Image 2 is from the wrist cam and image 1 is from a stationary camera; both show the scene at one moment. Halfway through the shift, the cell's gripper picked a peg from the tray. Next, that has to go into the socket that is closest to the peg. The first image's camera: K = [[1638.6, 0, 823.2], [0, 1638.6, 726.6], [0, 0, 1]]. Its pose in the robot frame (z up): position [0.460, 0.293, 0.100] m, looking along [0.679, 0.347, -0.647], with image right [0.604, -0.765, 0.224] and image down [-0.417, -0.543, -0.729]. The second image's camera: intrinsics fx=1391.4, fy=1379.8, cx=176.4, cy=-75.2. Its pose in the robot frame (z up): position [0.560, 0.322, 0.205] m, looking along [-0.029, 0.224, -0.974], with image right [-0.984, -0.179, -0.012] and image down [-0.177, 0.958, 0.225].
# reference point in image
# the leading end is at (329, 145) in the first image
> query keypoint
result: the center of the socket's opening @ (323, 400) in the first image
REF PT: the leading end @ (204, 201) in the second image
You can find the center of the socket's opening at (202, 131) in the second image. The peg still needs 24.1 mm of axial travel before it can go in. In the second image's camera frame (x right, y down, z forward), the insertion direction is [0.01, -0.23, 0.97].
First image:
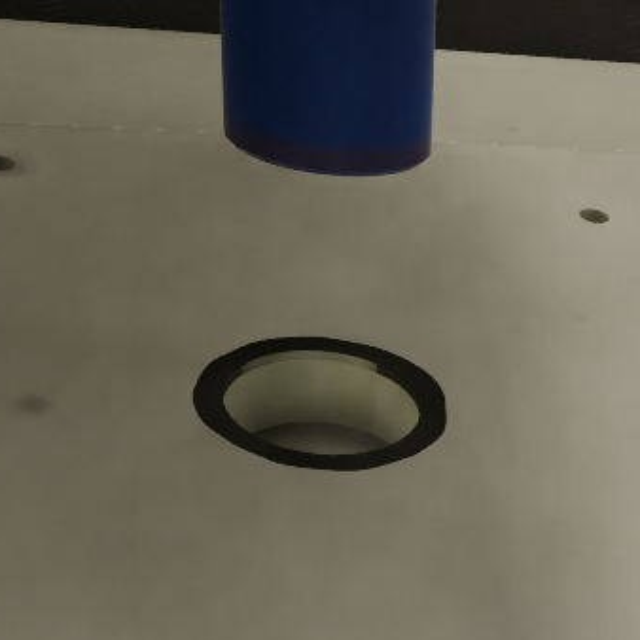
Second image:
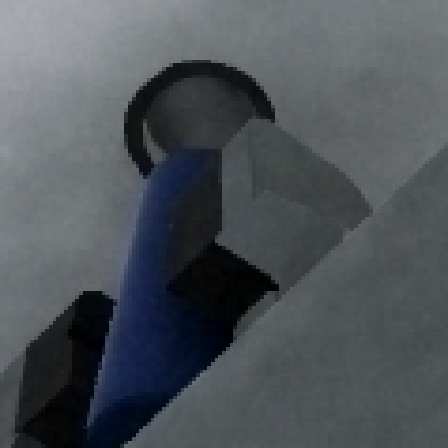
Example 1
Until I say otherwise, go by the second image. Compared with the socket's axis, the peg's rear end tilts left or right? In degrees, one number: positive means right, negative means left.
-5.0
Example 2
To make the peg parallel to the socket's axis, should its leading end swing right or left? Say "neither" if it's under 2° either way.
Left
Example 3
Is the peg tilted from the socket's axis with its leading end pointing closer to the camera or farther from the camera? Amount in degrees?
6.1° closer
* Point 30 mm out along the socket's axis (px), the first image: (333, 73)
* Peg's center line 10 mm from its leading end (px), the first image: (329, 15)
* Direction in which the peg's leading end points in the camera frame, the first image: [-0.17, 0.81, 0.56]
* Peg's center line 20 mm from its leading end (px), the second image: (190, 291)
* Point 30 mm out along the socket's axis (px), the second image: (203, 220)
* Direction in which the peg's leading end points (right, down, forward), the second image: [0.10, -0.33, 0.94]
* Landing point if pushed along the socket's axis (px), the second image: (202, 132)
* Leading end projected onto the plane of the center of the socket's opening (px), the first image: (321, 400)
